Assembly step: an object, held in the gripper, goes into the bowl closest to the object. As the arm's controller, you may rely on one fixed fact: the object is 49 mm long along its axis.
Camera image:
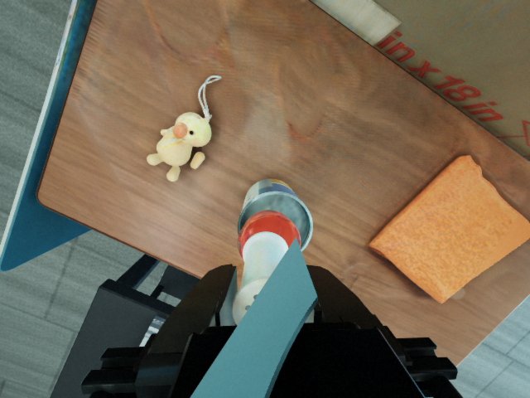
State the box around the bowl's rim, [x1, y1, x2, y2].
[240, 217, 298, 269]
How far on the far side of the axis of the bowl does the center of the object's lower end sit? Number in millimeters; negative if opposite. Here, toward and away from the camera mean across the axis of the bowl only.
-5
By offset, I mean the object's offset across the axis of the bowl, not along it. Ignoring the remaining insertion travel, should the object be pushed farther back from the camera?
Yes.
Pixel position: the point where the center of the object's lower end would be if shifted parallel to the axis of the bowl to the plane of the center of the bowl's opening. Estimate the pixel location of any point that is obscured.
(264, 238)
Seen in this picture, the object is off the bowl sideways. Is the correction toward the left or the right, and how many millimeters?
Toward the right, 3 mm
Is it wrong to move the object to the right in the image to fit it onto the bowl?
No
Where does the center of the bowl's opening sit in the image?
(269, 244)
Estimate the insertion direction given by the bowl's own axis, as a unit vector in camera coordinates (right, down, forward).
[-0.03, -0.24, 0.97]
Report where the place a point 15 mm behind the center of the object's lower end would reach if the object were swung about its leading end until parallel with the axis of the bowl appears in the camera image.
(266, 266)
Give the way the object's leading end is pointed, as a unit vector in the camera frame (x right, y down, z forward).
[-0.01, -0.23, 0.97]
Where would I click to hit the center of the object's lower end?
(265, 253)
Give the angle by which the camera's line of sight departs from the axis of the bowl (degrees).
26.4
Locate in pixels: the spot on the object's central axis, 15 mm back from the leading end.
(266, 266)
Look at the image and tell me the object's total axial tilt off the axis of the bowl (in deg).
1.3
